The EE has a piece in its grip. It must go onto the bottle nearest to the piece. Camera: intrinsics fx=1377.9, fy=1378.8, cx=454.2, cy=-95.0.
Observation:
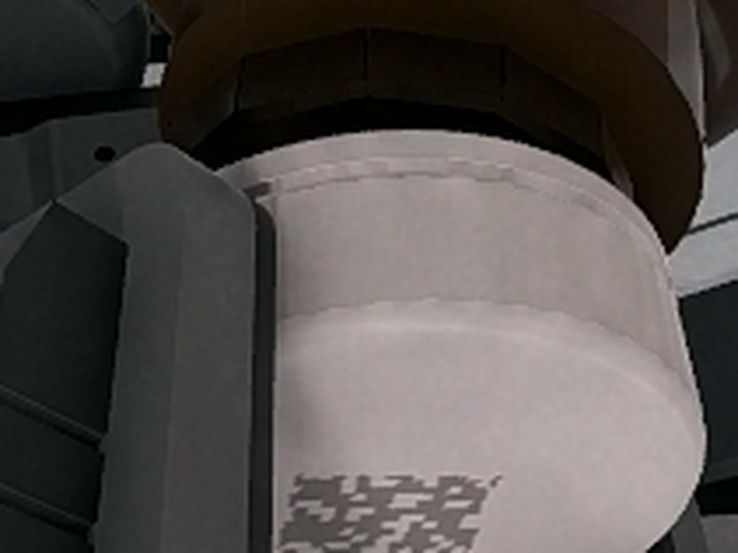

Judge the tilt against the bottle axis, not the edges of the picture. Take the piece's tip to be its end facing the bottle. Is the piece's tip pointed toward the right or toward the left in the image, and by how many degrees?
Toward the left, 6°
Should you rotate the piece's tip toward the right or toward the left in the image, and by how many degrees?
Toward the right, 6°
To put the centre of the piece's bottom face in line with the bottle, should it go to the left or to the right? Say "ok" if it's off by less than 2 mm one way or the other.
ok
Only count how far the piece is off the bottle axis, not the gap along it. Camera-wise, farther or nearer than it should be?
Farther
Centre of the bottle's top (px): (390, 251)
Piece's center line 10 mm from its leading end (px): (393, 465)
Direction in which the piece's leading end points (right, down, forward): [-0.11, -0.63, 0.77]
